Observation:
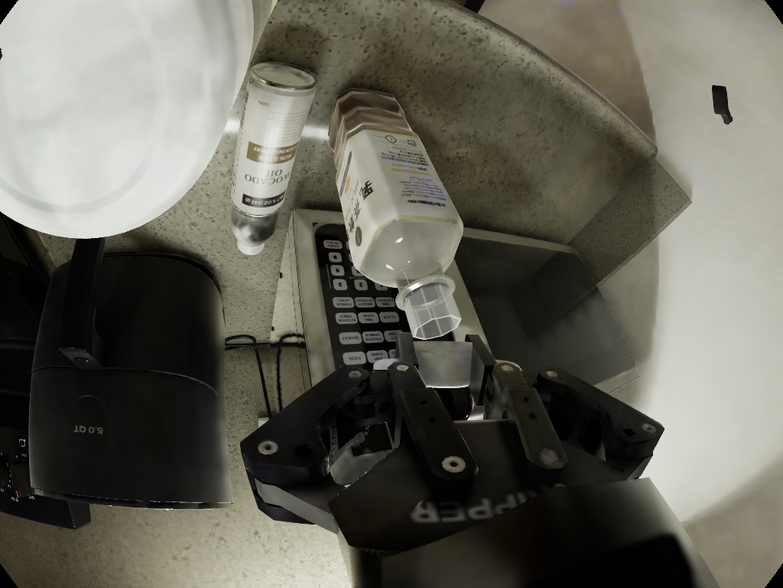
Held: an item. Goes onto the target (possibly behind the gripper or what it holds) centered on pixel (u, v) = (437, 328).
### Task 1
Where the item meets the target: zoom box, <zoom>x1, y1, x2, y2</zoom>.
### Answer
<zoom>380, 280, 500, 400</zoom>
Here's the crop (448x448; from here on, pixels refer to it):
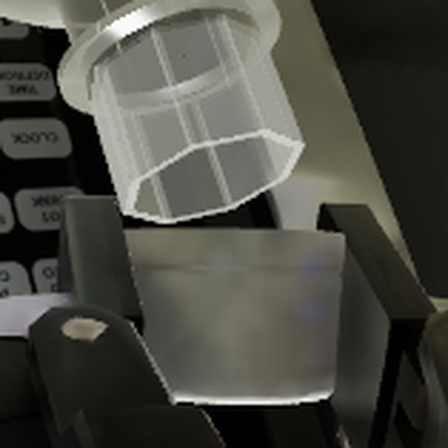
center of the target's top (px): (213, 180)
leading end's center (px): (227, 232)
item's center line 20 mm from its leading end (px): (222, 382)
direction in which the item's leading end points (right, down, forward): [0.04, -0.98, 0.18]
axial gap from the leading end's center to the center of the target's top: 8 mm
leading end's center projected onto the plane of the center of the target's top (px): (211, 182)
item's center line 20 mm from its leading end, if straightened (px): (272, 372)
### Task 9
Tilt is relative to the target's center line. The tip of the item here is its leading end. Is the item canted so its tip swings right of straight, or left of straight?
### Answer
Right
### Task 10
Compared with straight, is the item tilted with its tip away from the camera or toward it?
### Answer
It's tilted with its tip toward the camera.
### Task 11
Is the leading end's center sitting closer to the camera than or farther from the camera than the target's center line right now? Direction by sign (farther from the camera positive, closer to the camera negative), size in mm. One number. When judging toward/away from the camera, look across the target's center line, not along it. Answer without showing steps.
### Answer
0
